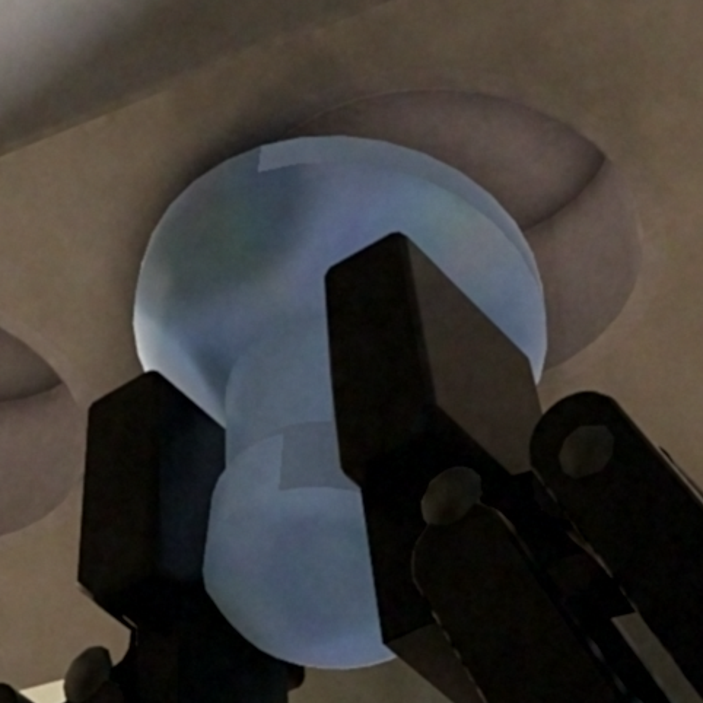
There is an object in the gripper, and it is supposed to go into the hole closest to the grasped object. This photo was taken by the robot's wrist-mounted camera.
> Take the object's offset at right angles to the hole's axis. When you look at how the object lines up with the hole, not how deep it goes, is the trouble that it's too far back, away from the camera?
Yes
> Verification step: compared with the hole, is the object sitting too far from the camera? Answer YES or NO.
YES
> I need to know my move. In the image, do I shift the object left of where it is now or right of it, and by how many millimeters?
Right of it, 8.2 mm
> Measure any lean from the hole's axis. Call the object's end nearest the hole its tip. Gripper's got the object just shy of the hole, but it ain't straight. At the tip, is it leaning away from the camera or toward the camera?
Away
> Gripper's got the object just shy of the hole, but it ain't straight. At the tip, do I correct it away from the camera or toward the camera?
Toward
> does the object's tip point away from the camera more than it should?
yes
